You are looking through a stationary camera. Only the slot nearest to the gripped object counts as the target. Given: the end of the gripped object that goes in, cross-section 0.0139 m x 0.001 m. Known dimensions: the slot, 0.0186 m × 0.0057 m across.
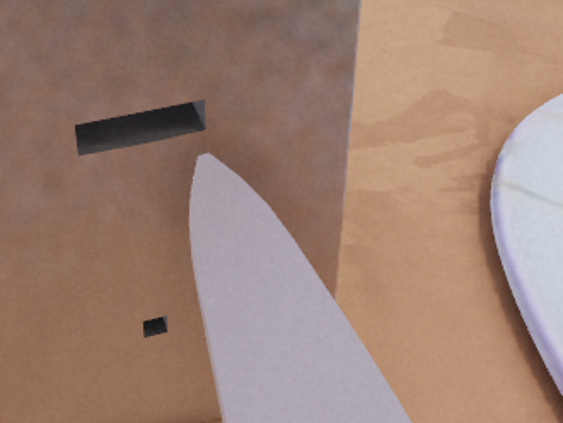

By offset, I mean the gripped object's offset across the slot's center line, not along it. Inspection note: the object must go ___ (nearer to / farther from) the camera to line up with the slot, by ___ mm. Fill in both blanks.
Farther from, 4 mm
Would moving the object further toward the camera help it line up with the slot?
No
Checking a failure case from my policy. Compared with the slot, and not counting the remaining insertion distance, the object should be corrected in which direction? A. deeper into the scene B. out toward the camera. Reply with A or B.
A
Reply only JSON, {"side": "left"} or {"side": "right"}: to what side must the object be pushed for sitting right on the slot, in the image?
{"side": "left"}
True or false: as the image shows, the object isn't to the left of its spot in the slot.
True
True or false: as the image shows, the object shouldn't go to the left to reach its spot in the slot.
False
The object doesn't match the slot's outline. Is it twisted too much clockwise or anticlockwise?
clockwise
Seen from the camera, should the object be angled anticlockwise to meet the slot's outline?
Yes
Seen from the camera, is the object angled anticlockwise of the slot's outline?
No
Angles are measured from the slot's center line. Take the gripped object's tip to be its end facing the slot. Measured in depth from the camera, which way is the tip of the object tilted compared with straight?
Toward the camera
